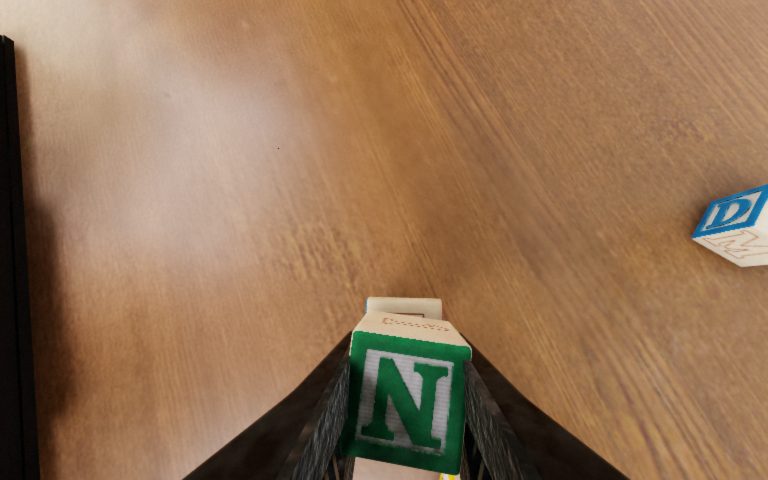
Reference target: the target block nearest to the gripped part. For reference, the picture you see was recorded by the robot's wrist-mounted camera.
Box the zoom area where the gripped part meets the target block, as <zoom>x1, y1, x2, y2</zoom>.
<zoom>300, 260, 520, 480</zoom>
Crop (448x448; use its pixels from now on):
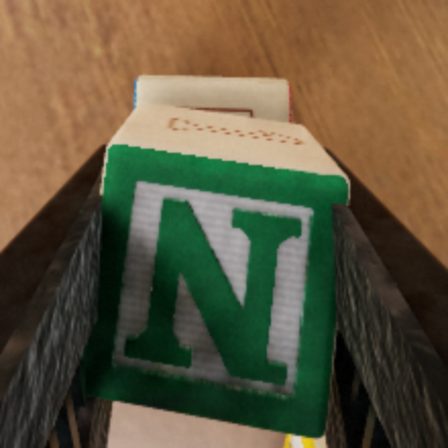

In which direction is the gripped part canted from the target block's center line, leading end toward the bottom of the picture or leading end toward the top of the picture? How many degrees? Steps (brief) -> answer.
Leading end at (211, 199)
30 mm back along its center line: (212, 287)
If it were straight, that would be at (213, 255)
The difference has a component of 32.8 px toward the bottom of the picture
At about 9.26 px/mm, that's 32.8 / 9.26 = 3.5 mm
Its back end leans asin(3.5 / 30) = 7° that way, so its leading end points toward the top of the picture
Answer: Up, 7 deg

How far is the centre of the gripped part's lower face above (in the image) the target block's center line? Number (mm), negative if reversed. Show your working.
Leading end at (211, 199), target block at (211, 160)
Gap along the axis ≈ 4.6 mm
Pushed straight on, it lands at (211, 193)
Its miss has a component of 33.7 px toward the bottom of the picture
Scale that way ≈ 5.79 px/mm
Offset = 33.7 / 5.79 = 5.8 mm
Answer: -5.8

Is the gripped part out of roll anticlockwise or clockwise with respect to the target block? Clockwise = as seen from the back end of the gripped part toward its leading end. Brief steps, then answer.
Across its leading end, its midline runs from (126, 186) to (298, 213)
Matched to the target block, that would run from (125, 196) to (298, 202)
So it's rolled about 6° clockwise
Answer: Clockwise

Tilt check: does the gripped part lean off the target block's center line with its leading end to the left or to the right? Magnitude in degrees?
0 deg

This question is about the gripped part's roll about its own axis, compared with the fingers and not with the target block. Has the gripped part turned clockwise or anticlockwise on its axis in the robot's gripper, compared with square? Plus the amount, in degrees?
Clockwise, 7 deg

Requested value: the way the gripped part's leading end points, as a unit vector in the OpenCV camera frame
[0.07, 0.10, 0.99]

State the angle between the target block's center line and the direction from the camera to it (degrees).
8 deg
